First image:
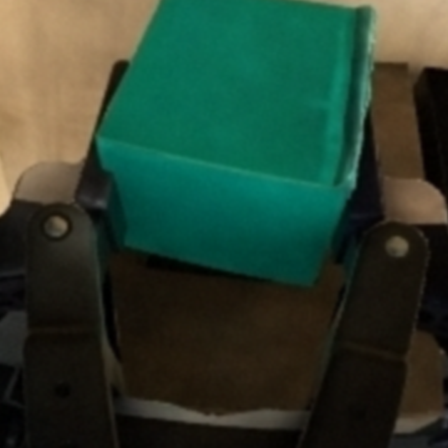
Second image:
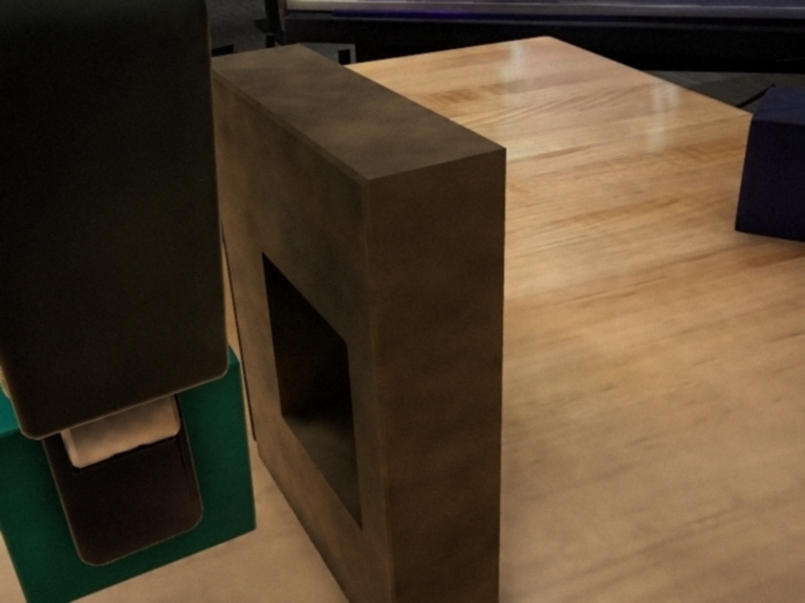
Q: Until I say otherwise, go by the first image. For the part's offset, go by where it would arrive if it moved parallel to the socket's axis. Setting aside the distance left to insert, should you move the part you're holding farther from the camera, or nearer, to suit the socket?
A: Farther
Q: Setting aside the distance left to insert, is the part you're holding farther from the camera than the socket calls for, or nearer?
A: Nearer
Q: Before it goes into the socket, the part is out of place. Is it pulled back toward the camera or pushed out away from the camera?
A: Pulled back
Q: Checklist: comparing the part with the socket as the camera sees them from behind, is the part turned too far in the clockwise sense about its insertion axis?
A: Yes
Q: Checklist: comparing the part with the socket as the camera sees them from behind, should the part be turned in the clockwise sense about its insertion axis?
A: No
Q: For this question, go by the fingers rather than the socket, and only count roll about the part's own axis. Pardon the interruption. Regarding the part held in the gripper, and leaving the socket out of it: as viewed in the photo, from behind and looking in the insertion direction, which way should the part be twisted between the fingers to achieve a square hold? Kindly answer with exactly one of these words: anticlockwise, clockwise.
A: anticlockwise
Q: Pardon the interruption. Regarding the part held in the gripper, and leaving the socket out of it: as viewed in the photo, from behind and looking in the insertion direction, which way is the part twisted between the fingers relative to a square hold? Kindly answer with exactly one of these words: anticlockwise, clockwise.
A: clockwise
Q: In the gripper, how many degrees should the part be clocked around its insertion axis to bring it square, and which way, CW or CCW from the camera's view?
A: 10° CCW
